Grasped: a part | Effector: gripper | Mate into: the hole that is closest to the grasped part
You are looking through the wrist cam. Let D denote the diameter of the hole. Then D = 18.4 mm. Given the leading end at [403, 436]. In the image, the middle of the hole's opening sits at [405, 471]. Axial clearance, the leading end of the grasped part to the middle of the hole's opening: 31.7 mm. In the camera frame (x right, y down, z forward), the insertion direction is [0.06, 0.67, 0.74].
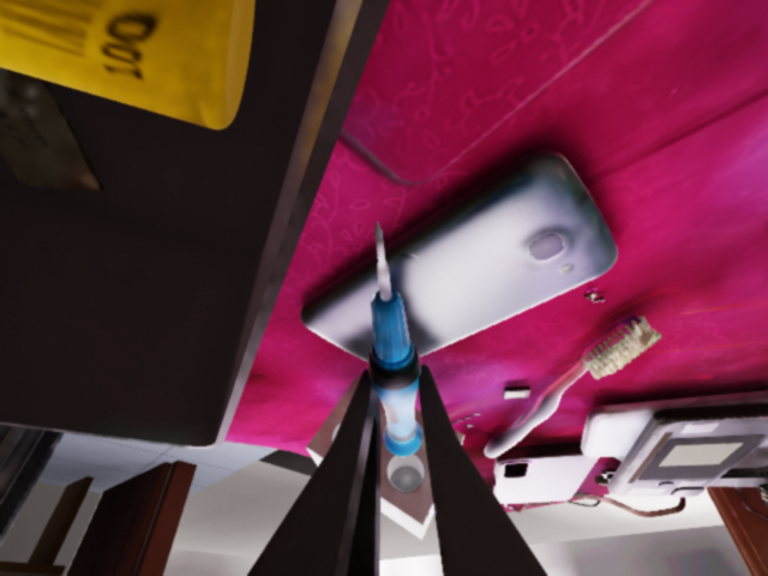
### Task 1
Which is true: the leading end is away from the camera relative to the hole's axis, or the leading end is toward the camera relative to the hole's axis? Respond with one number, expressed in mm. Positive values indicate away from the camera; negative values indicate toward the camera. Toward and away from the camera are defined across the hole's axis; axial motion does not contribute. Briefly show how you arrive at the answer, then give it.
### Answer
Leading end at [403, 436], hole at [405, 471]
Gap along the axis ≈ 31.7 mm
Pushed straight in, it lands at [404, 459]
Its miss has a component of 12.0 px away from the camera
Scale that way ≈ 2.11 px/mm
Offset = 12.0 / 2.11 = 5.7 mm
=> 5.7
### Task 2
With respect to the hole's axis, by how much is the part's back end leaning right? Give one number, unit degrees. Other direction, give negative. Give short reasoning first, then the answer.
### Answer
Leading end at [403, 436]
50 mm back along its center line: [396, 384]
If it were straight, that would be at [399, 383]
The difference has a component of 2.7 px left
At about 2.89 px/mm, that's 2.7 / 2.89 = 0.9 mm
Its back end leans asin(0.9 / 50) = 1° that way, so its leading end points right
=> -1
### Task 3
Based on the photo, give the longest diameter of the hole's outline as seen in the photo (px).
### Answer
40 px
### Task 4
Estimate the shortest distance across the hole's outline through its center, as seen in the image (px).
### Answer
37 px
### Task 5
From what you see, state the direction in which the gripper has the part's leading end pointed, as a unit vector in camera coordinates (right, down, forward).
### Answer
[0.08, 0.66, 0.75]
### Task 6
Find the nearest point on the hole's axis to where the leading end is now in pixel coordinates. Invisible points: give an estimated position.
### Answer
[404, 449]
